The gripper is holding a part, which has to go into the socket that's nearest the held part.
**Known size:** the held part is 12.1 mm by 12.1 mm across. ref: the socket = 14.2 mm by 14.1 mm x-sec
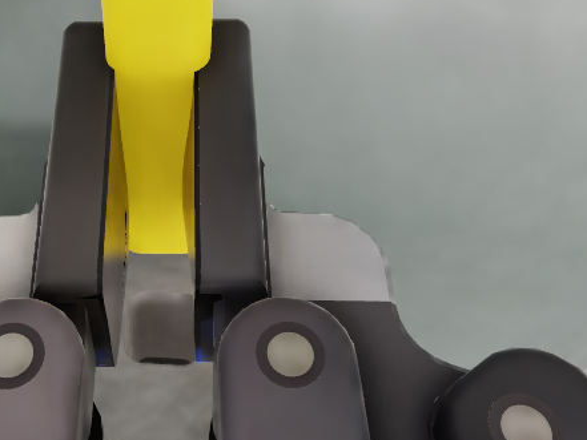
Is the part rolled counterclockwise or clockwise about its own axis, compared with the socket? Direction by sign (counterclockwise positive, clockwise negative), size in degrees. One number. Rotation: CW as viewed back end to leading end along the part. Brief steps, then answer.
Across its leading end, its midline runs from (125,228) to (198,229)
Matched to the socket, that would run from (125,227) to (198,231)
So it's rolled about 3° counterclockwise
Final answer: 3
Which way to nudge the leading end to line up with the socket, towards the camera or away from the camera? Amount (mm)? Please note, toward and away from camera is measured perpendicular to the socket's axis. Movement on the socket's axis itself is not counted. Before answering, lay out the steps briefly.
Leading end at (161,229), socket at (163,327)
Gap along the axis ≈ 30.0 mm
Pushed straight in, it lands at (163,314)
Its miss has a component of 12.6 px away from the camera
Scale that way ≈ 5.02 px/mm
Offset = 12.6 / 5.02 = 2.5 mm
Final answer: towards, 2.5 mm
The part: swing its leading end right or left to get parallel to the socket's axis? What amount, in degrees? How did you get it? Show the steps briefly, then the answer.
Leading end at (161,229)
30 mm back along its center line: (159,83)
If it were straight, that would be at (159,99)
The difference has a component of 0.4 px right
At about 8.07 px/mm, that's 0.4 / 8.07 = 0.0 mm
Its back end leans asin(0.0 / 30) = 0° that way
Final answer: 0 degrees
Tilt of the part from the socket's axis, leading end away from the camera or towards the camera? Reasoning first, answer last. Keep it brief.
If it were straight, the part would be seen about 32° from end-on
It's seen about 37° from end-on
Its back end leans 37 - 32 = 5° away from the camera, so its leading end points towards the camera
Final answer: towards
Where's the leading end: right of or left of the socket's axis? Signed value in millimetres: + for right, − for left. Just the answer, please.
0.0
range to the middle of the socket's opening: 14.2 cm
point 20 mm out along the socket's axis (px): (162,274)
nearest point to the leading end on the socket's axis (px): (161,243)
